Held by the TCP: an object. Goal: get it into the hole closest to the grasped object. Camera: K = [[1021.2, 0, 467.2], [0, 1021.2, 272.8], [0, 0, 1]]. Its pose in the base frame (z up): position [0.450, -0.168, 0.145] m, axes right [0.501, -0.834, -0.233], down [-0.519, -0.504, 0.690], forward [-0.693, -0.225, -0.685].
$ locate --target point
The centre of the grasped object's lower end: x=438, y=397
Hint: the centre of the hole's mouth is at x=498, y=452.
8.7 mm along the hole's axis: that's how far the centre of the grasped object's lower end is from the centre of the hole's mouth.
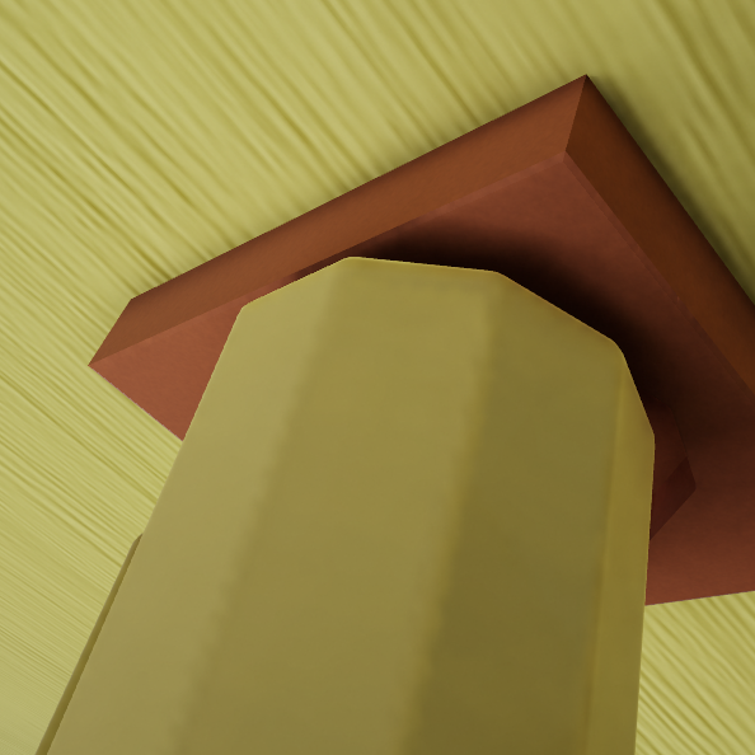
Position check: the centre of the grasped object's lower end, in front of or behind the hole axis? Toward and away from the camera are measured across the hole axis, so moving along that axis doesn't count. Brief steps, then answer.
Leading end at x=438, y=397, hole at x=498, y=452
Gap along the axis ≈ 8.7 mm
Pushed straight in, it lands at x=449, y=362
Its miss has a component of 72.2 px toward the viewer
Scale that way ≈ 2.93 px/mm
Offset = 72.2 / 2.93 = 24.6 mm
Answer: In front
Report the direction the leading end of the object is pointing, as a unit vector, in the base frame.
[0.00, 0.07, -1.00]
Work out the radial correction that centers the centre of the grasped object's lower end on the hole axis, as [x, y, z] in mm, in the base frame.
[-17.6, -22.6, 0.0]
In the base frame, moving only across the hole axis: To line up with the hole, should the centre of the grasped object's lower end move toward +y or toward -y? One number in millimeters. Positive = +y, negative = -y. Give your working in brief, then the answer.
Move to the right ≈ 14.6 mm, along [0.37, -0.93, 0.00]
Move away from the viewer ≈ 24.7 mm, along [-0.93, -0.37, 0.00]
y: 14.6 × -0.93 + 24.7 × -0.37 = -22.7 mm
Answer: -22.7
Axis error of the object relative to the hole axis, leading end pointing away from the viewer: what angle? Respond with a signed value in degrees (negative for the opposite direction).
-1
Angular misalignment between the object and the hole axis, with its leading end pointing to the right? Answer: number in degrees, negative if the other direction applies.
-4
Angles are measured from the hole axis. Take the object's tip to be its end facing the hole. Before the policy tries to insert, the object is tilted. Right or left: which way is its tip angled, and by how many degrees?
Left, 4 degrees
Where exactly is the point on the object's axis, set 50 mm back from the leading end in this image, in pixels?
x=375, y=655
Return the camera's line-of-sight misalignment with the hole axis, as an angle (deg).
56°
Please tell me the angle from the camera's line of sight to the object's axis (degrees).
55°
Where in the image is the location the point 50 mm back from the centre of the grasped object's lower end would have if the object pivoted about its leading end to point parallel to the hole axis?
x=356, y=646
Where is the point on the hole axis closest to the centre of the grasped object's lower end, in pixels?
x=489, y=487
